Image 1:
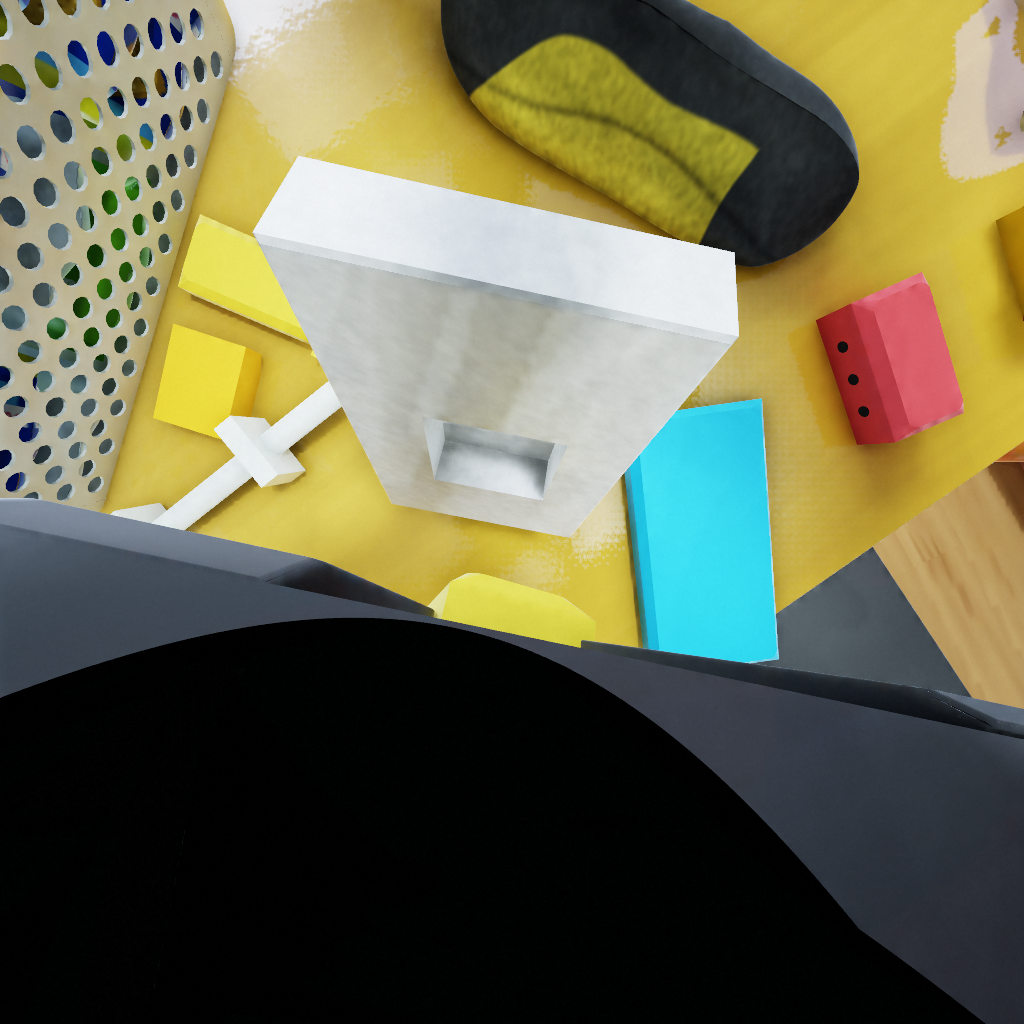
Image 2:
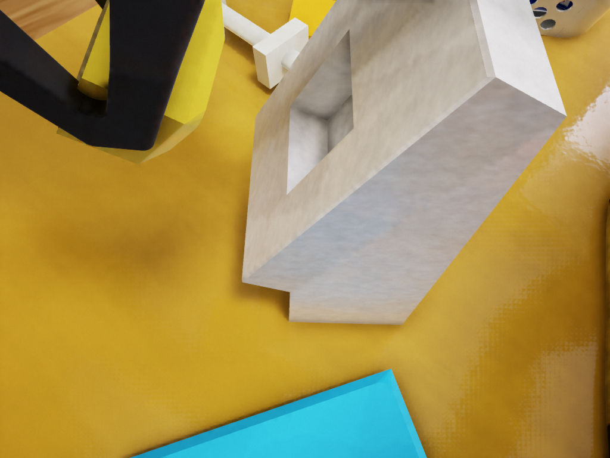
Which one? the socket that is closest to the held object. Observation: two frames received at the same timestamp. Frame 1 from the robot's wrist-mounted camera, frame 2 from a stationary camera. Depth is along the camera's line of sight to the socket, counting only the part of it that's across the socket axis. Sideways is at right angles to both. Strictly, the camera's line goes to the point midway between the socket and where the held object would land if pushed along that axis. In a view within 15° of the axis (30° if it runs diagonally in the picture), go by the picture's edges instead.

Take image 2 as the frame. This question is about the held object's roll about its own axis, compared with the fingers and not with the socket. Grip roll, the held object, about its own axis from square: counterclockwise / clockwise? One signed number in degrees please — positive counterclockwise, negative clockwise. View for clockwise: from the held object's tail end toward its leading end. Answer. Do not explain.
-11
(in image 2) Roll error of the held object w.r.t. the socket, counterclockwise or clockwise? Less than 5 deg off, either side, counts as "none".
clockwise
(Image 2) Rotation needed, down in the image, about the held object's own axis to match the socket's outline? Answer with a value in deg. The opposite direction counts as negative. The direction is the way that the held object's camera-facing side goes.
-14
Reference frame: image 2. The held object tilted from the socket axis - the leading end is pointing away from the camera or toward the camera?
away
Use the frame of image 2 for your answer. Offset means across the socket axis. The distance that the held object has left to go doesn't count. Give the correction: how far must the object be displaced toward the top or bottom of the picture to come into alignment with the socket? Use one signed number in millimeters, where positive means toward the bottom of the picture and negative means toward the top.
-6.6 mm
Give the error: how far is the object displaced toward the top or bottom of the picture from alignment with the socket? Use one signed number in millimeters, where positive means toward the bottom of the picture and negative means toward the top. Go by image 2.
+6.6 mm
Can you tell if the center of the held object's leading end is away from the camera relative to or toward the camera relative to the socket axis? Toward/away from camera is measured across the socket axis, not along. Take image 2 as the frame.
toward
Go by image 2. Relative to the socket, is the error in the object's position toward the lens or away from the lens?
Toward the lens
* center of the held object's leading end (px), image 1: (503, 597)
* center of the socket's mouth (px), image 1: (491, 465)
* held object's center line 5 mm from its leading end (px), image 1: (499, 617)
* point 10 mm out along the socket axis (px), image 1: (484, 497)
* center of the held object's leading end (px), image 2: (194, 94)
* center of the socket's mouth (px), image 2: (316, 115)
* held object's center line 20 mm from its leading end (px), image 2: (110, 53)
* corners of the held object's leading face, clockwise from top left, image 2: (231, 20), (203, 126), (161, 160), (187, 70)
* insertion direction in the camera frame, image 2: [0.87, 0.24, 0.43]
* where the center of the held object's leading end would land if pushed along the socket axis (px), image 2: (317, 141)
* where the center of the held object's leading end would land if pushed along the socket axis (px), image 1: (525, 471)
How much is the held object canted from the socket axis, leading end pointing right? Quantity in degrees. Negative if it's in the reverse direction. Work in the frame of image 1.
1
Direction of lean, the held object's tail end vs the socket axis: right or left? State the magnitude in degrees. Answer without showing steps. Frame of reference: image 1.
left, 1 deg
